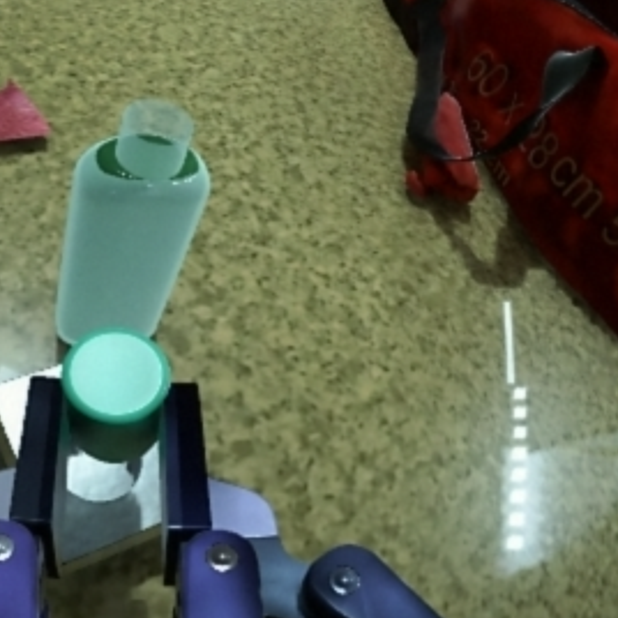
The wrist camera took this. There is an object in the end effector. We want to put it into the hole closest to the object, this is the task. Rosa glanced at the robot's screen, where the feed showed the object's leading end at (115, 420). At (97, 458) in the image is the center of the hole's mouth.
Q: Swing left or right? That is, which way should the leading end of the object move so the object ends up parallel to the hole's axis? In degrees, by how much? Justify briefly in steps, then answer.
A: Leading end at (115, 420)
20 mm back along its center line: (115, 384)
If it were straight, that would be at (128, 385)
The difference has a component of 13.0 px left
At about 4.82 px/mm, that's 13.0 / 4.82 = 2.7 mm
Its tail end leans asin(2.7 / 20) = 8° that way, so its leading end points right
=> 8° left
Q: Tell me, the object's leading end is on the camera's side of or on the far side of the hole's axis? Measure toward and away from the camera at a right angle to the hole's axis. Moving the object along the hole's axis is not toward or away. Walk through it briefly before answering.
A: Leading end at (115, 420), hole at (97, 458)
Gap along the axis ≈ 34.6 mm
Pushed straight in, it lands at (97, 463)
Its miss has a component of 4.8 px towards the camera
Scale that way ≈ 3.2 px/mm
Offset = 4.8 / 3.2 = 1.5 mm
=> Camera's side
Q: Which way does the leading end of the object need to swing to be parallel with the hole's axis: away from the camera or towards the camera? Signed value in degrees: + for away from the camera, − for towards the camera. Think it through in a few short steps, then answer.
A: Leading end at (115, 420)
20 mm back along its center line: (115, 384)
If it were straight, that would be at (128, 385)
The difference has a component of 3.4 px towards the camera
At about 4.24 px/mm, that's 3.4 / 4.24 = 0.8 mm
Its tail end leans asin(0.8 / 20) = 2° that way, so its leading end points away from the camera
=> -2
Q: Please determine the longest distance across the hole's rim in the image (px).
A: 91
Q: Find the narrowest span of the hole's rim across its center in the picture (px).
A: 82
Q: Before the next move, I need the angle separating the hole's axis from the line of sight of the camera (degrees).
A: 19
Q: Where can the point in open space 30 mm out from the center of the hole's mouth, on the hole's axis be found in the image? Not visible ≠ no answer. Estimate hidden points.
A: (112, 421)
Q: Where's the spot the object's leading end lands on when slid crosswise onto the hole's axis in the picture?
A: (114, 414)
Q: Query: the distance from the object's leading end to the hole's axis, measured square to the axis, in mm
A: 1.6
